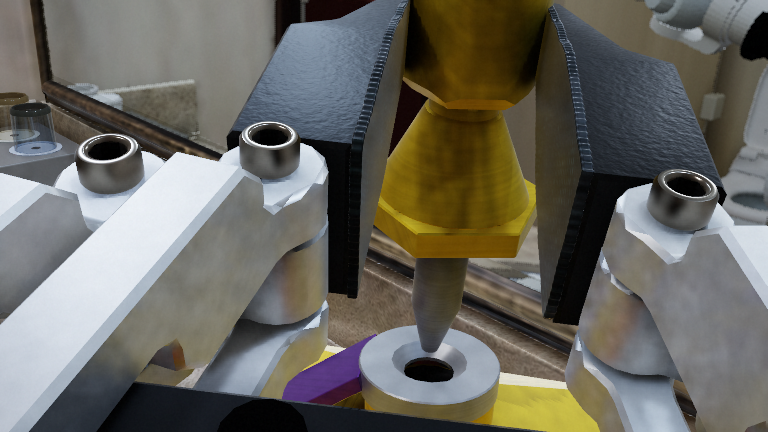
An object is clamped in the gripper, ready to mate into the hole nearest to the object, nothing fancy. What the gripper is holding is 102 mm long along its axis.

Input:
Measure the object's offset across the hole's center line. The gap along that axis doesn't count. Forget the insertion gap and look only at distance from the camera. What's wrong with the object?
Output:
Too close to the camera.
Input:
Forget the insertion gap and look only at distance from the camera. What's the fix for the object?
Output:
Move it away from the camera.
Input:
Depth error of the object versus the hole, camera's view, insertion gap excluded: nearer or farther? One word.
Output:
nearer
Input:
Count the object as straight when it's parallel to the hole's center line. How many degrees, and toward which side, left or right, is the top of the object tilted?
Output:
3 degrees, right
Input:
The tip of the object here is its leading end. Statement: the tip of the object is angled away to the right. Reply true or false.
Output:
false
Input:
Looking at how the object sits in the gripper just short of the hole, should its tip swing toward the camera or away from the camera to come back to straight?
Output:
Its tip should swing 10° toward the camera.
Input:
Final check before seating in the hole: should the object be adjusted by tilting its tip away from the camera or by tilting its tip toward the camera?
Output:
It should be adjusted by tilting its tip 10° toward the camera.
